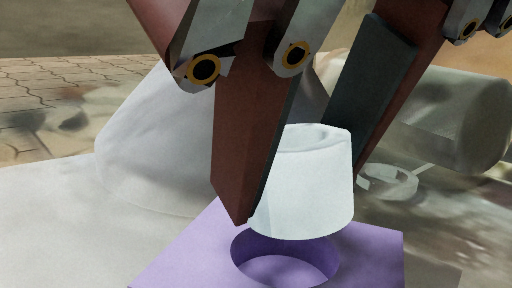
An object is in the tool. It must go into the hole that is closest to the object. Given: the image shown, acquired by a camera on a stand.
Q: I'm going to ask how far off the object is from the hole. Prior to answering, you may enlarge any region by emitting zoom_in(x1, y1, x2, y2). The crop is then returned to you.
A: zoom_in(190, 68, 410, 288)
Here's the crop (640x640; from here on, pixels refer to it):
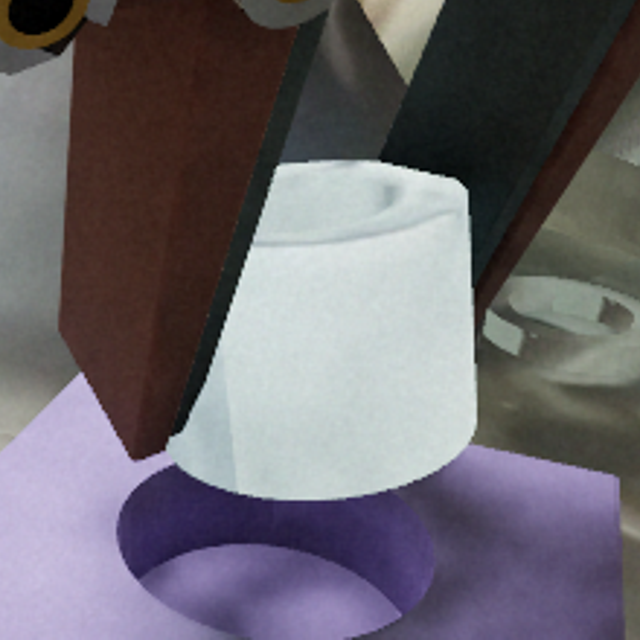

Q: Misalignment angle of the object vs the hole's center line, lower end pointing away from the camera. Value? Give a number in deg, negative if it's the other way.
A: -1.4

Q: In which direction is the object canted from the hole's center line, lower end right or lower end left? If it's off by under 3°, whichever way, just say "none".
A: Right

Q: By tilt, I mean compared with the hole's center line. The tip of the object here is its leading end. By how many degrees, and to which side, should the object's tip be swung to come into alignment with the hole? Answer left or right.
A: 9.9 degrees, left

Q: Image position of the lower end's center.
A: [316, 417]

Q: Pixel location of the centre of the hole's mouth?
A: [274, 533]

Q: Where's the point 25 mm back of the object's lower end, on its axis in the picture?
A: [300, 222]

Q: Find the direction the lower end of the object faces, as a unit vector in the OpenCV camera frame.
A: [0.11, 0.95, 0.28]

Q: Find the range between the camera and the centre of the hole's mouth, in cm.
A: 14.7 cm

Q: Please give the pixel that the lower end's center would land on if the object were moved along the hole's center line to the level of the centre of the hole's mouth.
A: [303, 539]
